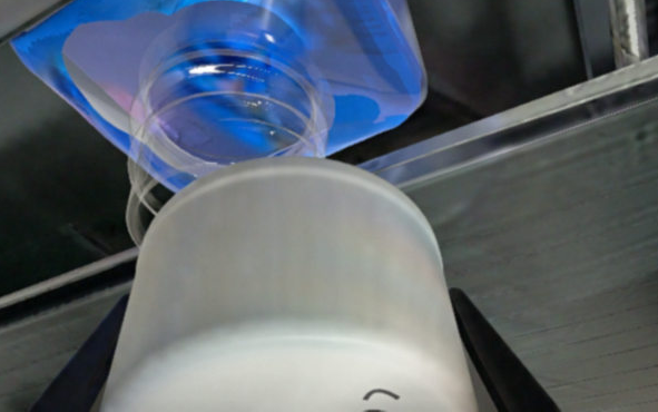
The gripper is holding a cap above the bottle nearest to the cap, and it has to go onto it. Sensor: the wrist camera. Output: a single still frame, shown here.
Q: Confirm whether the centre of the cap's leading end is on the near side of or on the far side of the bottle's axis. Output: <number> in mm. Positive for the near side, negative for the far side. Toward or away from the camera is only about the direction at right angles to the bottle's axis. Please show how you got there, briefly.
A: Leading end at [291, 278], bottle at [226, 231]
Gap along the axis ≈ 16.6 mm
Pushed straight on, it lands at [291, 189]
Its miss has a component of 44.4 px to the near side
Scale that way ≈ 3.95 px/mm
Offset = 44.4 / 3.95 = 11.2 mm
Answer: 11.2
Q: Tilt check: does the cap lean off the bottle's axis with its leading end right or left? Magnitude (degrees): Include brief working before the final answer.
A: Leading end at [291, 278]
10 mm back along its center line: [291, 336]
If it were straight, that would be at [291, 346]
The difference has a component of 1.4 px left
At about 8.03 px/mm, that's 1.4 / 8.03 = 0.2 mm
Its tail end leans asin(0.2 / 10) = 1° that way, so its leading end points right
Answer: Right, 1°
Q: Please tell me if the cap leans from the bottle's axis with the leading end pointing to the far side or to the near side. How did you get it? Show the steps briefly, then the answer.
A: Leading end at [291, 278]
10 mm back along its center line: [291, 336]
If it were straight, that would be at [291, 346]
The difference has a component of 7.8 px to the near side
At about 3.89 px/mm, that's 7.8 / 3.89 = 2.0 mm
Its tail end leans asin(2.0 / 10) = 12° that way, so its leading end points to the far side
Answer: Far side
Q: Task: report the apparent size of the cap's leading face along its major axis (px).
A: 299 px
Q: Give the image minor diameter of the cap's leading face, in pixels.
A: 216 px
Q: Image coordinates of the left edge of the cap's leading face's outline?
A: [140, 271]
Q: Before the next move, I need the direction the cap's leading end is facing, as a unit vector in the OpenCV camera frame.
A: [-0.04, -0.59, 0.81]
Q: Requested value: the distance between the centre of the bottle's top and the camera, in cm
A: 9.8 cm
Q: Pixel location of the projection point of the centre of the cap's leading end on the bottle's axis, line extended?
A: [218, 318]
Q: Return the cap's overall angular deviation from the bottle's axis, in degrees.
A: 12°
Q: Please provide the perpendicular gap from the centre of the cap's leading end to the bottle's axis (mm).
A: 15.1 mm
